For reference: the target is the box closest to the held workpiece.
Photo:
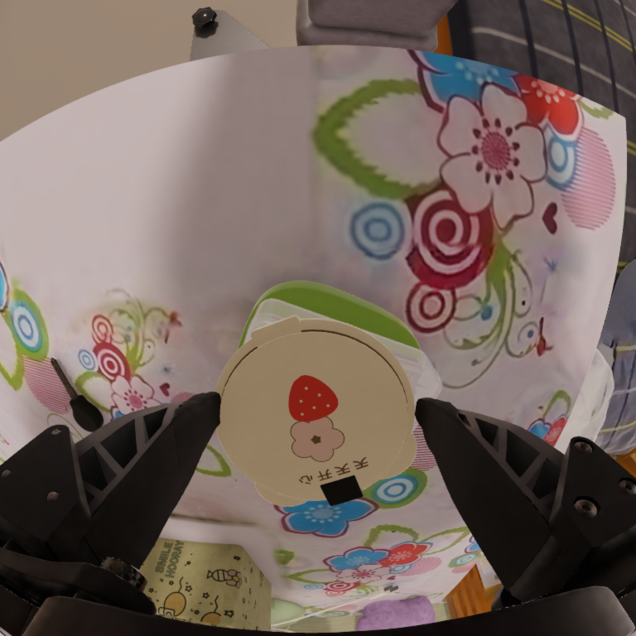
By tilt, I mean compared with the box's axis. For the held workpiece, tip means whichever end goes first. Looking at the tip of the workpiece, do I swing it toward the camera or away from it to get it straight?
Toward

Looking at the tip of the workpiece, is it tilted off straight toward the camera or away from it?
Away

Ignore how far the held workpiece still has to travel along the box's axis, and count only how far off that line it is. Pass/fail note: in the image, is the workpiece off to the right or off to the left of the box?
Off to the left

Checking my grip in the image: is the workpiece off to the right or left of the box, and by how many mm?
Left, 7 mm

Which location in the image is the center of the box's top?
(333, 404)

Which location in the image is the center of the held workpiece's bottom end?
(317, 423)

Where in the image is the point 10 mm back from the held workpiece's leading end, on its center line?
(317, 436)

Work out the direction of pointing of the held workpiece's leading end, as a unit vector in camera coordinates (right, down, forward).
[-0.01, -0.15, 0.99]

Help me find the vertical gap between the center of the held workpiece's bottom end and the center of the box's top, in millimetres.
12 mm

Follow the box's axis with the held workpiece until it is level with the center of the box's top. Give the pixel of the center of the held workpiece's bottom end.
(316, 405)

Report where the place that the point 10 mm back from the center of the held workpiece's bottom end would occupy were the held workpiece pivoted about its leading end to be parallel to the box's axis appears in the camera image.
(317, 441)
